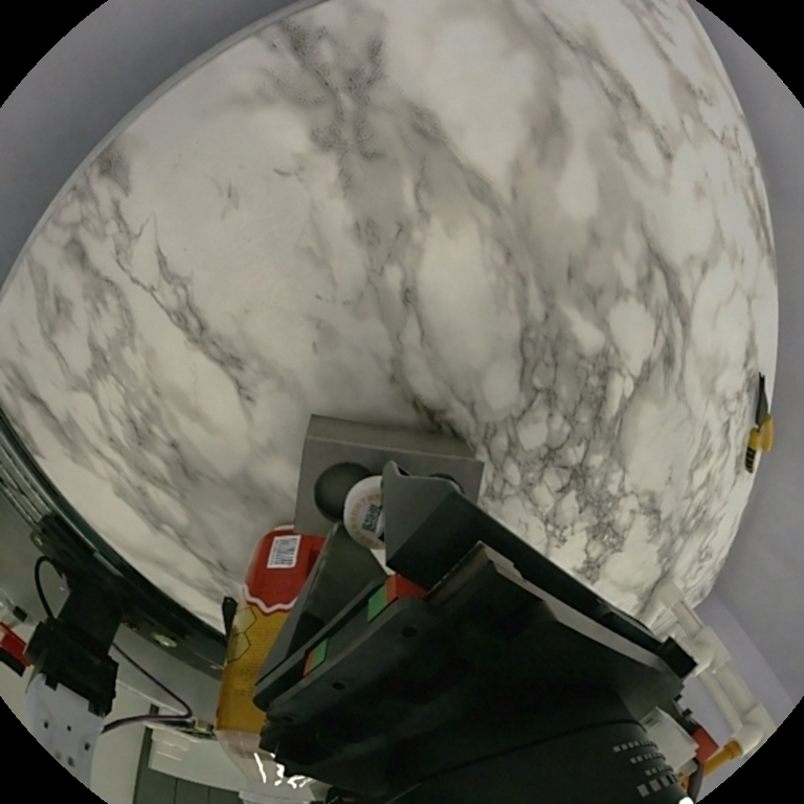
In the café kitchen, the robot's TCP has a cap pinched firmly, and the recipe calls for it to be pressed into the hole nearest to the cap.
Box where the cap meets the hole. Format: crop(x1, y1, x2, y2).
crop(260, 410, 450, 600)
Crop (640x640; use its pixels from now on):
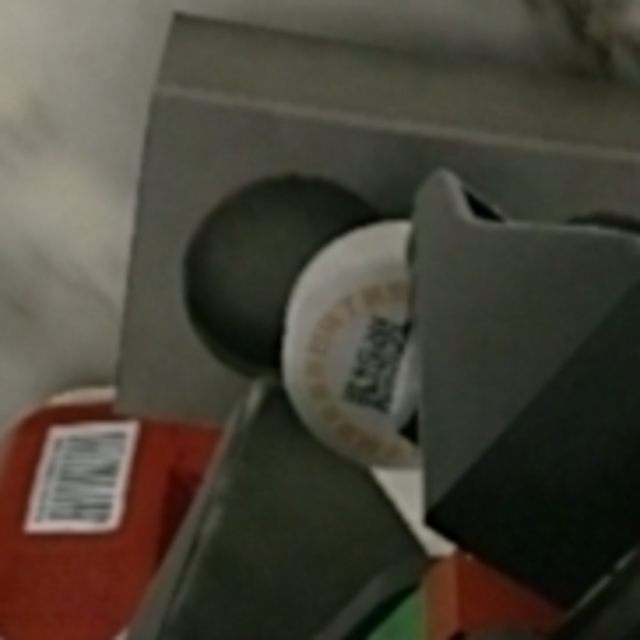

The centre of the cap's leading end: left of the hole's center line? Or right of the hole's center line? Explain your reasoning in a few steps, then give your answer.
Leading end at (404, 332), hole at (292, 283)
Gap along the axis ≈ 14.1 mm
Pushed straight in, it lands at (388, 301)
Its miss has a component of 82.3 px right
Scale that way ≈ 7.01 px/mm
Offset = 82.3 / 7.01 = 11.7 mm
Answer: right

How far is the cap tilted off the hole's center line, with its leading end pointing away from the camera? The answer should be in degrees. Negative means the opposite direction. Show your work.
If it were straight, the cap would be seen about 21° from end-on
It's seen about 23° from end-on
Its back end leans 23 - 21 = 2° away from the camera, so its leading end points towards the camera
Answer: -2

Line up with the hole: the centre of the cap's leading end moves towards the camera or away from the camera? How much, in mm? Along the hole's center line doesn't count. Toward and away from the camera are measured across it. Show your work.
Leading end at (404, 332), hole at (292, 283)
Gap along the axis ≈ 14.1 mm
Pushed straight in, it lands at (388, 301)
Its miss has a component of 51.1 px away from the camera
Scale that way ≈ 6.7 px/mm
Offset = 51.1 / 6.7 = 7.6 mm
Answer: 7.6 mm towards

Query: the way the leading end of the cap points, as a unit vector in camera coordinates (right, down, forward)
[-0.05, -0.10, 0.99]

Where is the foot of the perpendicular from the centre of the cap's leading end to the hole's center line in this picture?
(300, 314)
